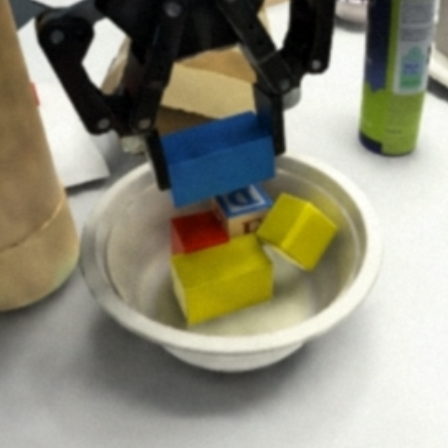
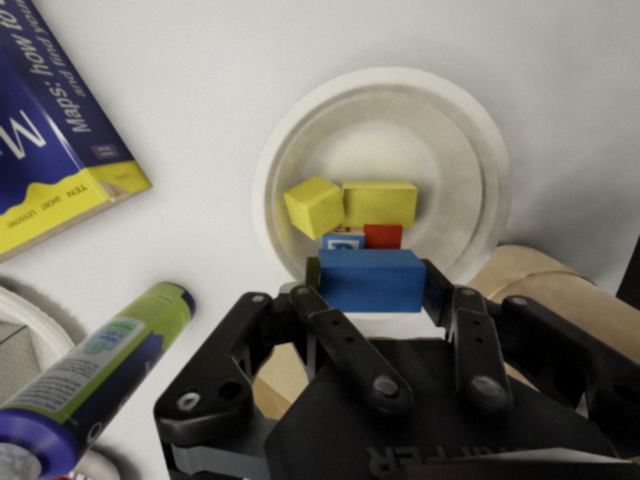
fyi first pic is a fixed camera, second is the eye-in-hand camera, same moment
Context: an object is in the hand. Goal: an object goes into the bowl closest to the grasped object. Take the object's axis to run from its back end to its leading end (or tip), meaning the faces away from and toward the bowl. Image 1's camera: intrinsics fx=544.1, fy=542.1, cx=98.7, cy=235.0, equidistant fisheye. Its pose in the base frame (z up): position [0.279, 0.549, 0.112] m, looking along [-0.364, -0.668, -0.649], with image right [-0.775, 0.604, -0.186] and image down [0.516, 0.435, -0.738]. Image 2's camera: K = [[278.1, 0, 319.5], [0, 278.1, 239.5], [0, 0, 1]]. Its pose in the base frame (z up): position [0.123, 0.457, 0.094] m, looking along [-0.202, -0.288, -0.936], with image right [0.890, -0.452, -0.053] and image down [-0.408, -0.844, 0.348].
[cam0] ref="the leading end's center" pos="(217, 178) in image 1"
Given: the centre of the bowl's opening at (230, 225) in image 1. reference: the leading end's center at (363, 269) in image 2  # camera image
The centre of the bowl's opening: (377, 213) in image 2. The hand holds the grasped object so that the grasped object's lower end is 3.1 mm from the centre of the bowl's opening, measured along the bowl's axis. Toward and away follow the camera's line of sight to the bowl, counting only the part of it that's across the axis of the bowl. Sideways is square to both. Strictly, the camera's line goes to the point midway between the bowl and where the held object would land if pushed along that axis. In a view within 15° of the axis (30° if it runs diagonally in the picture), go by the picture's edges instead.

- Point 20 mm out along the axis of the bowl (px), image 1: (229, 194)
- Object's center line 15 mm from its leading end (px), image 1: (215, 157)
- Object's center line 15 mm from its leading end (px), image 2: (367, 279)
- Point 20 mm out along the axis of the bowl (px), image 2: (382, 222)
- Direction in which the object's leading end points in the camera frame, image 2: [0.00, -0.32, 0.95]
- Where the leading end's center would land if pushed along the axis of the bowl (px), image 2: (362, 267)
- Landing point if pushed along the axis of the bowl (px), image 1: (217, 183)
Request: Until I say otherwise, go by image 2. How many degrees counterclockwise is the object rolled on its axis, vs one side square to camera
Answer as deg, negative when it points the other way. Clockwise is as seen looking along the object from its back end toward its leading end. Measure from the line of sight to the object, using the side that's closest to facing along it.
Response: -21
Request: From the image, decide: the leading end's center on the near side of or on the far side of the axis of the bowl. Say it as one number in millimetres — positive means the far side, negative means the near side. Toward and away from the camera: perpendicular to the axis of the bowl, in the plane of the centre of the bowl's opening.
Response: 31.8
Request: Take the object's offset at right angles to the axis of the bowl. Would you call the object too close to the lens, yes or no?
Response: No
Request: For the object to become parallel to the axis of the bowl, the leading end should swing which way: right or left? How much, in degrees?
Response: 4 deg right
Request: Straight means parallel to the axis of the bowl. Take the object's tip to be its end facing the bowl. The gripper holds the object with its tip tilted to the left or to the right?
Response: The tip is tilted to the left.
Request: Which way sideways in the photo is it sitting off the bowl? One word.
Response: left
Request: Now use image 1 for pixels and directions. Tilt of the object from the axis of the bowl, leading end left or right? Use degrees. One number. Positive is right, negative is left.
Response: 2
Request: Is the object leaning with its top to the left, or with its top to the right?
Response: Top to the left
